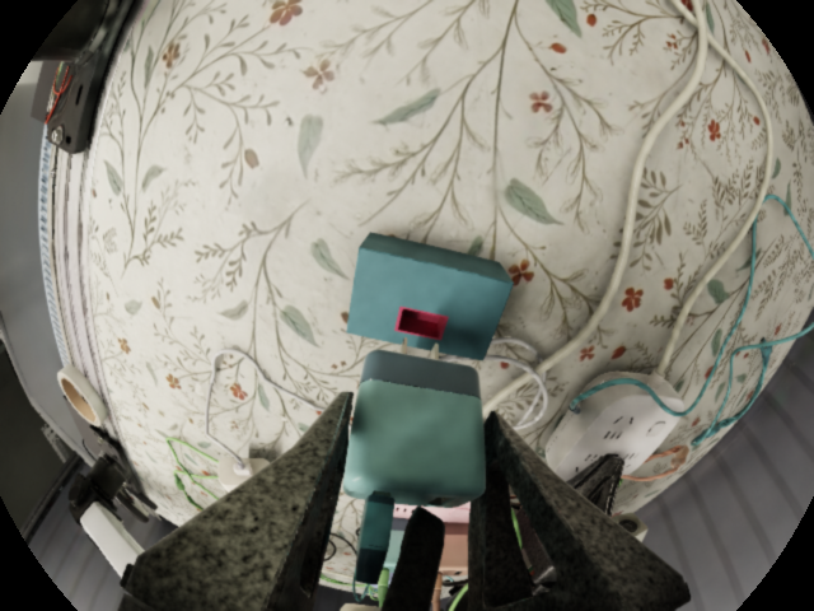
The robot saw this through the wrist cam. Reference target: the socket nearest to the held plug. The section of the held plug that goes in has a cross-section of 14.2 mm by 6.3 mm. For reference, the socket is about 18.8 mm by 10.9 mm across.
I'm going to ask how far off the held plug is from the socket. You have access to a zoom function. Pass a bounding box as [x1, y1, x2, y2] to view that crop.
[290, 300, 510, 520]
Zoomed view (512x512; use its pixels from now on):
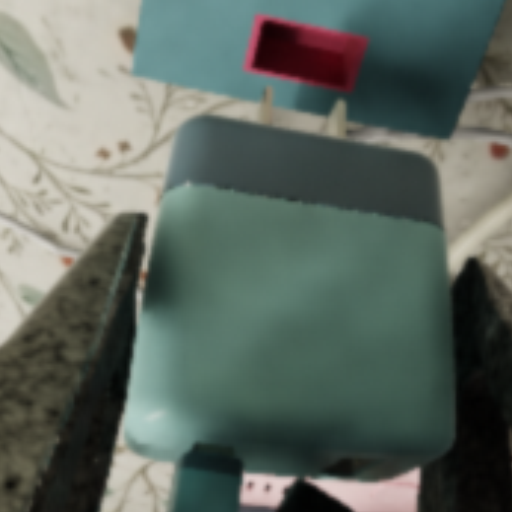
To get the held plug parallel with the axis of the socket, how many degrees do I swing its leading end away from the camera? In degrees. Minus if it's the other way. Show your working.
Leading end at (301, 100)
50 mm back along its center line: (286, 379)
If it were straight, that would be at (293, 328)
The difference has a component of 64.2 px away from the camera
At about 4.54 px/mm, that's 64.2 / 4.54 = 14.1 mm
Its rear end leans asin(14.1 / 50) = 16° that way, so its leading end points towards the camera
So: +16
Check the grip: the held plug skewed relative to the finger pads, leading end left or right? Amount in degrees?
1° left
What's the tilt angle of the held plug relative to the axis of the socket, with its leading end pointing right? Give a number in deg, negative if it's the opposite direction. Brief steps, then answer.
Leading end at (301, 100)
50 mm back along its center line: (286, 379)
If it were straight, that would be at (293, 328)
The difference has a component of 6.3 px left
At about 7.94 px/mm, that's 6.3 / 7.94 = 0.8 mm
Its rear end leans asin(0.8 / 50) = 1° that way, so its leading end points right
So: +1
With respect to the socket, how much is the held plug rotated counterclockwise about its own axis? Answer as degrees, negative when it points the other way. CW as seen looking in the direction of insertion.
-1
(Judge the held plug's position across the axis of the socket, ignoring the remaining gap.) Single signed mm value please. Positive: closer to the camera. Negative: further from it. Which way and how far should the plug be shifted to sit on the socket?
1.1
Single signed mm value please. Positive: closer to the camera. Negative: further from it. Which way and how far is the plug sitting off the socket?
-1.1
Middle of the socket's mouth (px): (305, 54)
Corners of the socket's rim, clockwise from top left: (262, 19), (360, 40), (345, 88), (251, 68)
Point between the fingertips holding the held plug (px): (300, 284)
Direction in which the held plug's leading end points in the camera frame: [0.06, -0.68, 0.73]
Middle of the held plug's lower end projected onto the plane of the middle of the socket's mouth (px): (302, 59)
